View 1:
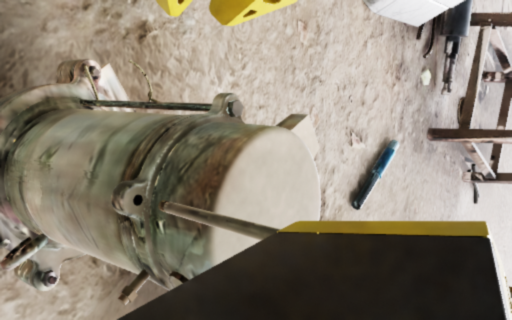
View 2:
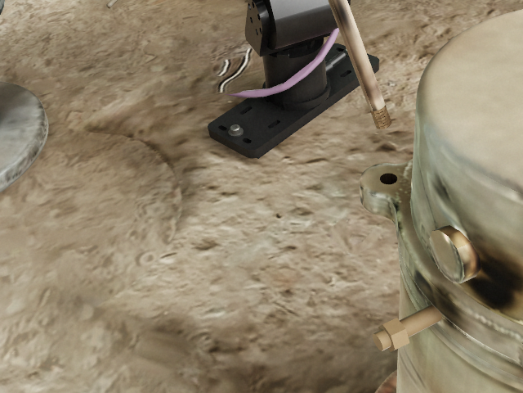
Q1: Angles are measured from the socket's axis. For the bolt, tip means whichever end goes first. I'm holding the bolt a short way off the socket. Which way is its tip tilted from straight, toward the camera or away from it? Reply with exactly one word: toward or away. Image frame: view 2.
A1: toward

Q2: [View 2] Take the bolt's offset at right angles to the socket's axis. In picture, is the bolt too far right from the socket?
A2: No

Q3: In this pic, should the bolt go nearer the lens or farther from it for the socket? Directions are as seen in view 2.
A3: Nearer

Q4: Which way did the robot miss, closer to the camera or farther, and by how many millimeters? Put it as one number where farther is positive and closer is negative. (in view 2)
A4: +0.8 mm

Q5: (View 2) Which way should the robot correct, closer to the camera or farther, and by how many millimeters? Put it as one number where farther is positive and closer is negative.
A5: -0.8 mm

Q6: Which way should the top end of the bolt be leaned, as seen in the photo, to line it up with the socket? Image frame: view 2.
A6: Right

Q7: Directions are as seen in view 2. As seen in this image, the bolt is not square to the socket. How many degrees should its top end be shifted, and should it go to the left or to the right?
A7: 18 degrees, to the right

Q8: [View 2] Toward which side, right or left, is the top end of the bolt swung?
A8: left
